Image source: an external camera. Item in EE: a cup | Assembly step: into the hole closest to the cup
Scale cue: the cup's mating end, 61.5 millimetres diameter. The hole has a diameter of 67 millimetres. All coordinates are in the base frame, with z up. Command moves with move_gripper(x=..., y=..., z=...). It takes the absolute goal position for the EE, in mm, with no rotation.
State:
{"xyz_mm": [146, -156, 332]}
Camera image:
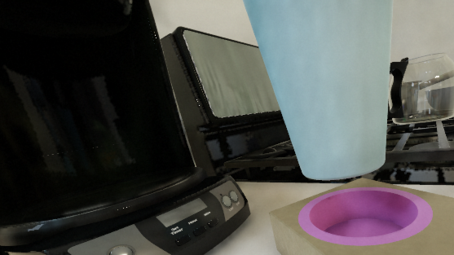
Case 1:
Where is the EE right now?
[146, -156, 332]
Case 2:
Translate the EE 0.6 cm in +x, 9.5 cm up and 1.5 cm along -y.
move_gripper(x=152, y=-171, z=427)
